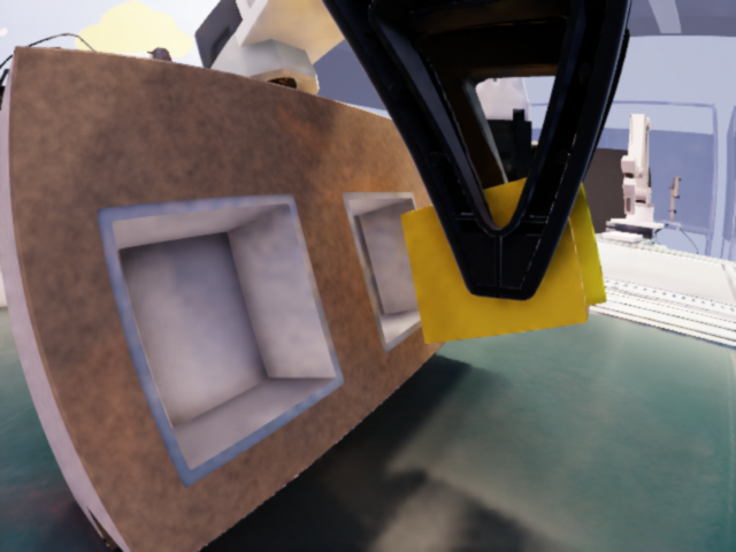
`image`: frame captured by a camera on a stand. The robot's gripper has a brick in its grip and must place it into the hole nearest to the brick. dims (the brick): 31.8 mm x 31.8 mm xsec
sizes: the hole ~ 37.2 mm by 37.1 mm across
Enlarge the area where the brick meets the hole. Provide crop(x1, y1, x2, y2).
crop(220, 60, 670, 510)
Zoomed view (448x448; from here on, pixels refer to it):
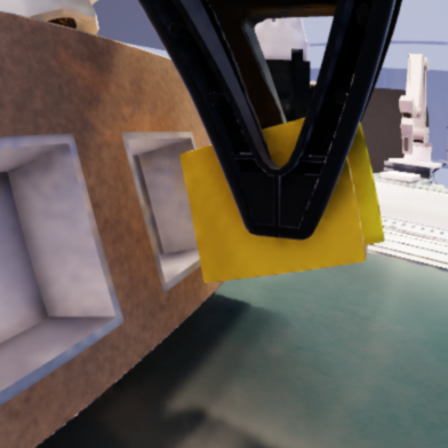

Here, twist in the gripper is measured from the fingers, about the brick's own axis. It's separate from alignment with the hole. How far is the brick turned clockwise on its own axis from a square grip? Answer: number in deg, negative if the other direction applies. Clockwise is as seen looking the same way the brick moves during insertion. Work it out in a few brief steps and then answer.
Across its leading end, its midline runs from [206, 158] to [228, 270]
Square in the fingers, that would run from [203, 158] to [231, 268]
So it's rolled about 8° clockwise
So: +8

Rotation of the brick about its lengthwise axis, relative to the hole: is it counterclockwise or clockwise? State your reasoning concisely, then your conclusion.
Across its leading end, its midline runs from [206, 158] to [228, 270]
Matched to the hole, that would run from [203, 158] to [231, 268]
So it's rolled about 8° clockwise
So: clockwise

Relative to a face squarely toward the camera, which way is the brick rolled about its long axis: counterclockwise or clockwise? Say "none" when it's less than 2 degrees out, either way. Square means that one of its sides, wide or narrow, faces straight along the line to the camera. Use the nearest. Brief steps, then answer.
Across its leading end, its midline runs from [206, 158] to [228, 270]
Square to the camera, that would run from [206, 158] to [229, 270]
So it's rolled about 1° clockwise
So: none

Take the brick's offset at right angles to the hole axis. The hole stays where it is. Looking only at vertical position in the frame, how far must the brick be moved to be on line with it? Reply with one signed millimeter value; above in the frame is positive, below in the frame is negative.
+6.1 mm

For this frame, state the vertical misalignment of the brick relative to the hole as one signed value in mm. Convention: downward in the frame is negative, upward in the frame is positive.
-6.1 mm

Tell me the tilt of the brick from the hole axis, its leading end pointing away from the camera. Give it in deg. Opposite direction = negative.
+1
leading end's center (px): [218, 214]
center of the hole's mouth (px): [180, 200]
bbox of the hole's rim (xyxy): [127, 137, 218, 283]
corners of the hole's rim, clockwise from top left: [127, 139], [191, 137], [218, 245], [165, 283]
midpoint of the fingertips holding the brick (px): [290, 212]
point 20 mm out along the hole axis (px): [244, 185]
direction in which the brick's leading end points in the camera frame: [-0.80, 0.18, 0.57]
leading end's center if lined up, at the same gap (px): [213, 192]
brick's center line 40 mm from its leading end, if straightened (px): [362, 184]
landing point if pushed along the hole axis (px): [185, 220]
